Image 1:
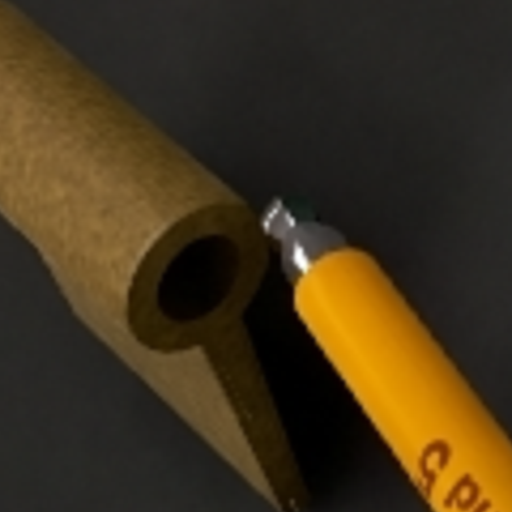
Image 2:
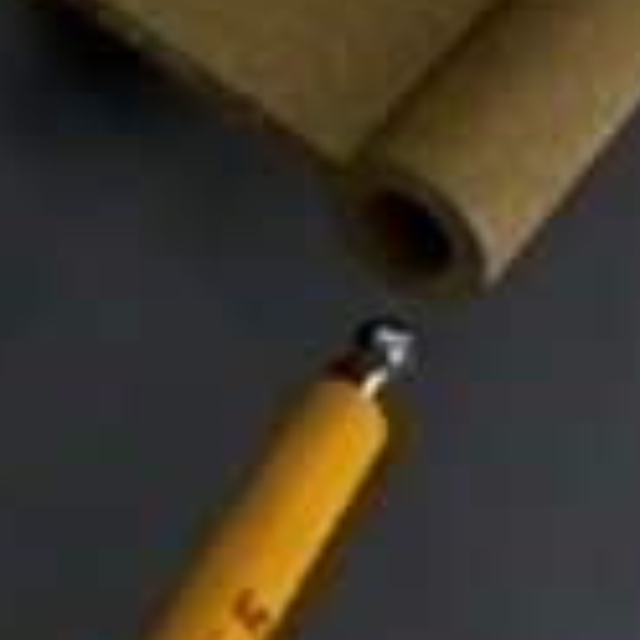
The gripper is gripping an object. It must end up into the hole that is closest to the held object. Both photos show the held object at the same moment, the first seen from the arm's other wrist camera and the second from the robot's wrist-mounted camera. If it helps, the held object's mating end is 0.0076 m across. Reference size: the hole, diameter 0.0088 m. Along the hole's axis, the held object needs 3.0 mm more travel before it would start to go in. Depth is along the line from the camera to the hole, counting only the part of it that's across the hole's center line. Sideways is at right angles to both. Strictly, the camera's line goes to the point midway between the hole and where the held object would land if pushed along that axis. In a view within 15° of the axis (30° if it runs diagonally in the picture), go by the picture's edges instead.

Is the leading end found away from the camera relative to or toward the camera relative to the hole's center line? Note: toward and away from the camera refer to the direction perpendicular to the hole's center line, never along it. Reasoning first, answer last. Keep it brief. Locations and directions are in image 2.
Image 2: leading end at [391, 333], hole at [405, 234]
Image 1: leading end at [282, 212], hole at [199, 279]
Let g be the gap along the axis, d the offset away from image 2's camera, and s the offset to the right in image 2
s ≈ 4.4 mm
In image 2 it looks 7.1 mm out along the axis: 0.8 g + 0.6 d - 0.01 s = 7.1
In image 1 it looks -9.0 mm across the axis (down is positive): -0.94 d - 0.35 s = -9.0
Solving: g = 3.0 mm, d = 7.9 mm
Answer: Away

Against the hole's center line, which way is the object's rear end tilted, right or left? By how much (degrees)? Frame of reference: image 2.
Right, 5 degrees

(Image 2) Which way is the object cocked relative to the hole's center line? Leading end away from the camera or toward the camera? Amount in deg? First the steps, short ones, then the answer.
If it were straight, the object would be seen about 55° from end-on
It's seen about 43° from end-on
Its rear end leans 55 - 43 = 12° toward the camera, so its leading end points away from the camera
Answer: Away, 12 degrees

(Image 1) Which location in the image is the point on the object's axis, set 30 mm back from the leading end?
[436, 424]

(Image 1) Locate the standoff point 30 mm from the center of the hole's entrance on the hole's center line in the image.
[418, 475]

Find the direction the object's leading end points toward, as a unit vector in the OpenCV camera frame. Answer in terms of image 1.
[-0.42, -0.61, 0.67]

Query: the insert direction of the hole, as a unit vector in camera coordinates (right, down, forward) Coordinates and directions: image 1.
[-0.62, -0.56, 0.54]

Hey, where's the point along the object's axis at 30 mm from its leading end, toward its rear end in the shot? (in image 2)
[247, 569]

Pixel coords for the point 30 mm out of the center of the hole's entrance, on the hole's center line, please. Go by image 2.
[192, 480]

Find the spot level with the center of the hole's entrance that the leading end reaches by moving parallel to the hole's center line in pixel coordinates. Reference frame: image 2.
[410, 311]

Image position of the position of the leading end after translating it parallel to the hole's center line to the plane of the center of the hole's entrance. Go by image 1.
[261, 194]
